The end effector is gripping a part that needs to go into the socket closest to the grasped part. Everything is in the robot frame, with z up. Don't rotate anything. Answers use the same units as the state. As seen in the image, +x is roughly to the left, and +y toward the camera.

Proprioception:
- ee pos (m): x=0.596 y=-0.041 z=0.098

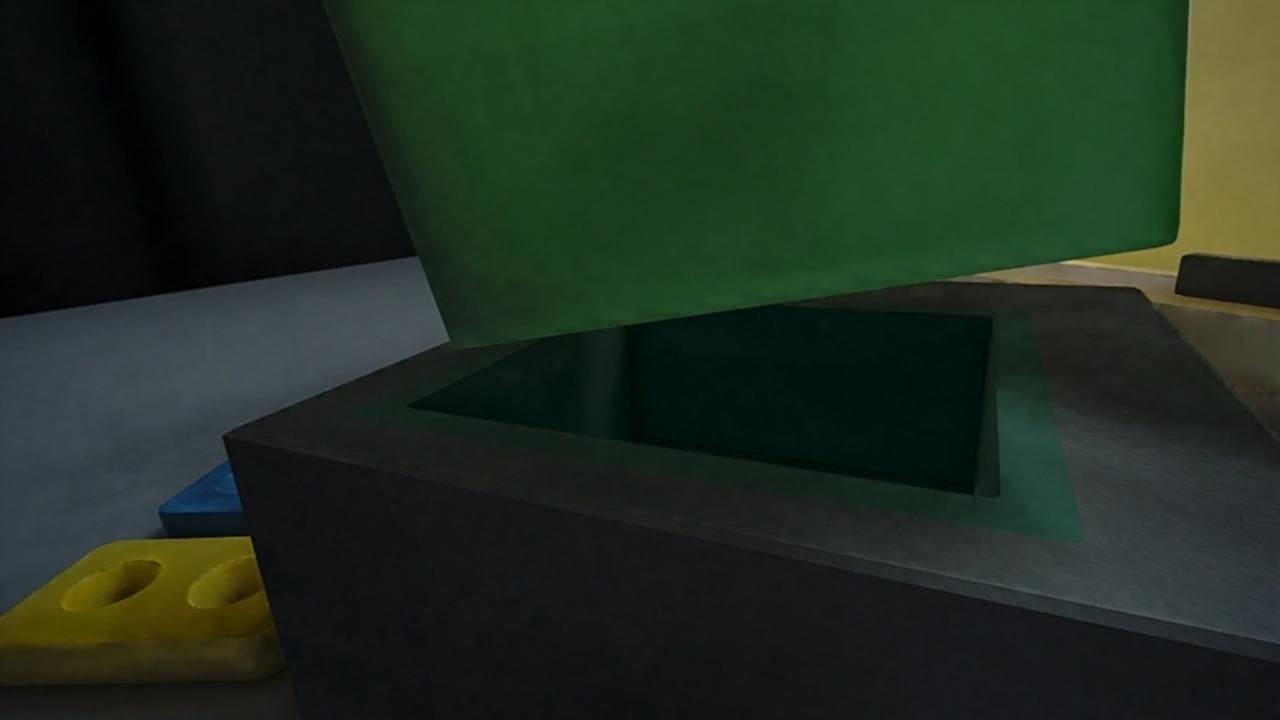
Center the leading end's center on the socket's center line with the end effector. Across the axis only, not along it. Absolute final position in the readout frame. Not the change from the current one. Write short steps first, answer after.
Now at x=0.596 y=-0.041 z=0.098
Move by x=0.005 y=-0.003 z=0.000
x: 0.596 + 0.005 = 0.601
y: -0.041 - 0.003 = -0.044
z: 0.098 + 0.000 = 0.098
=> x=0.601 y=-0.044 z=0.098
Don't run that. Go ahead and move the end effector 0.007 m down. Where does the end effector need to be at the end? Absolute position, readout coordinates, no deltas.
x=0.596 y=-0.041 z=0.091
